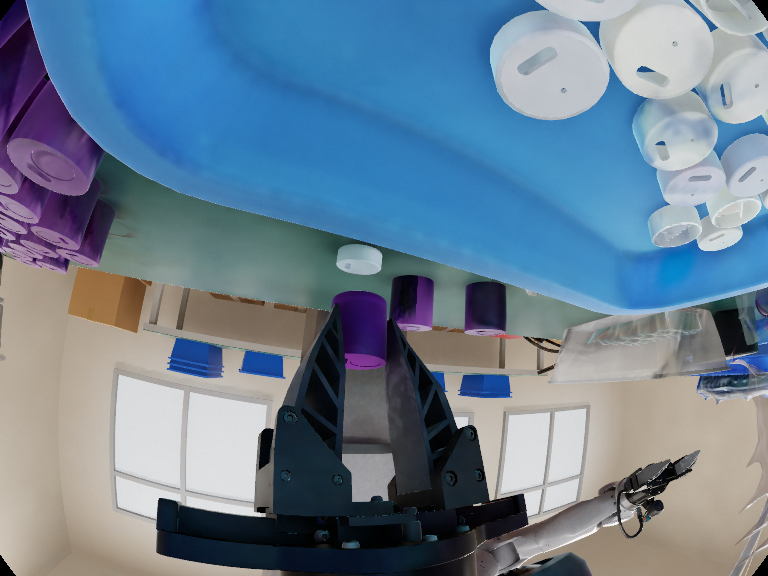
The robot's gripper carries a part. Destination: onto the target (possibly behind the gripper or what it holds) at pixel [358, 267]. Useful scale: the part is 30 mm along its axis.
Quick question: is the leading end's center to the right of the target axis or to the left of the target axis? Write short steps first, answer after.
Leading end at (359, 303), target at (358, 267)
Gap along the axis ≈ 18.4 mm
Pushed straight on, it lands at (363, 268)
Its miss has a component of 4.8 px to the right
Scale that way ≈ 1.96 px/mm
Offset = 4.8 / 1.96 = 2.4 mm
Answer: right
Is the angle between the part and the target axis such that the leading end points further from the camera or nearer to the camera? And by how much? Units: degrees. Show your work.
If it were straight, the part would be seen about 77° from end-on
It's seen about 64° from end-on
Its tail end leans 77 - 64 = 13° nearer to the camera, so its leading end points further from the camera
Answer: 13 degrees further
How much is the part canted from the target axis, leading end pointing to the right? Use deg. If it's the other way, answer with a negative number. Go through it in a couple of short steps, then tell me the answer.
Leading end at (359, 303)
30 mm back along its center line: (356, 362)
If it were straight, that would be at (353, 364)
The difference has a component of 2.5 px to the right
At about 2.14 px/mm, that's 2.5 / 2.14 = 1.2 mm
Its tail end leans asin(1.2 / 30) = 2° that way, so its leading end points to the left
Answer: -2
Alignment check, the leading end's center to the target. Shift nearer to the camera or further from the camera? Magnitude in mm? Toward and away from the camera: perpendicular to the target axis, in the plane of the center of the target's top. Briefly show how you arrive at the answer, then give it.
Leading end at (359, 303), target at (358, 267)
Gap along the axis ≈ 18.4 mm
Pushed straight on, it lands at (363, 268)
Its miss has a component of 0.0 px further from the camera
Scale that way ≈ 0.64 px/mm
Offset = 0.0 / 0.64 = 0.0 mm
Answer: 0.0 mm
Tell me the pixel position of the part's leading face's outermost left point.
(331, 301)
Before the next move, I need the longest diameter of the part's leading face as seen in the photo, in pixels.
55
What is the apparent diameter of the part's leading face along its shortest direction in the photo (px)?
24
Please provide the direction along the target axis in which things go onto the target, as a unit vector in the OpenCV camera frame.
[0.08, -0.96, 0.27]
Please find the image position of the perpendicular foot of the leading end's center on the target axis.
(354, 302)
